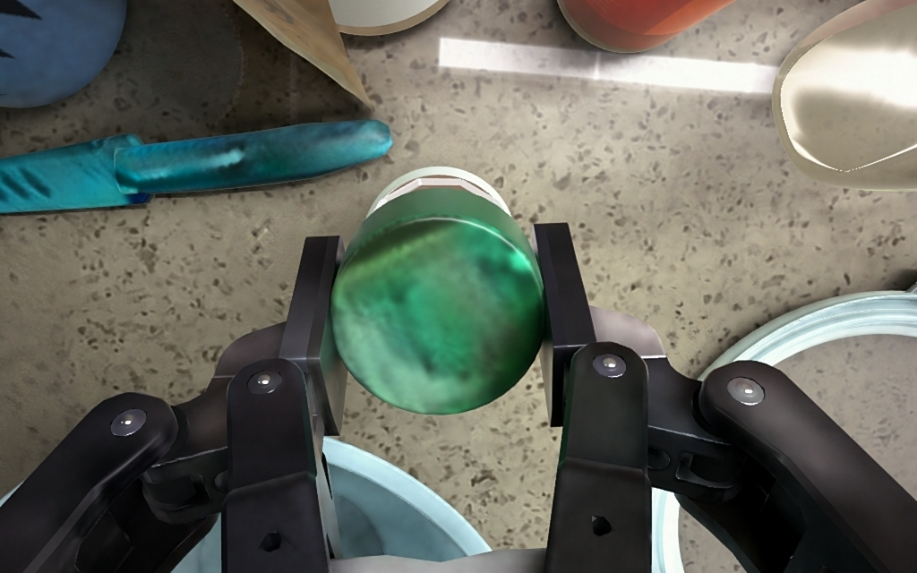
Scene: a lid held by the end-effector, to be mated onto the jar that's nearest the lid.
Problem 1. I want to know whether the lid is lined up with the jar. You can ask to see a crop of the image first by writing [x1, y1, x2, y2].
[210, 130, 590, 510]
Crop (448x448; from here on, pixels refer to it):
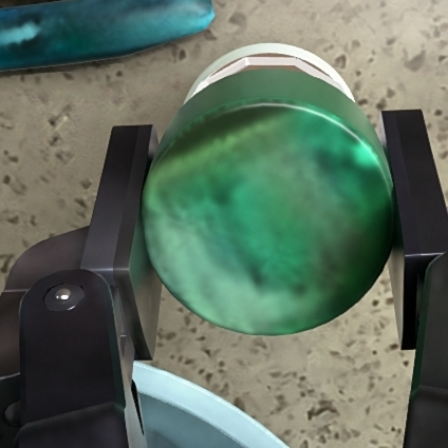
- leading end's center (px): (270, 183)
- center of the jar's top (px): (270, 153)
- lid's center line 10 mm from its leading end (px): (269, 206)
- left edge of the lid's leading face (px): (151, 183)
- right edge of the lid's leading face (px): (389, 183)
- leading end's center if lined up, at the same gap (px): (270, 157)
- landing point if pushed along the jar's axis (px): (270, 178)
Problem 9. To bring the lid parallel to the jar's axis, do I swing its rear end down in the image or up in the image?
up
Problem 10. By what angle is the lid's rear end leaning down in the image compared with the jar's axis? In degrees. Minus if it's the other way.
13.6
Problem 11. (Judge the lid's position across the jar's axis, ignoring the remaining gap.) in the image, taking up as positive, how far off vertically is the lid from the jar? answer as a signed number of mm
-5 mm
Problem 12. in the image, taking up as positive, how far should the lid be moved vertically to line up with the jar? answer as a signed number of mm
+5 mm
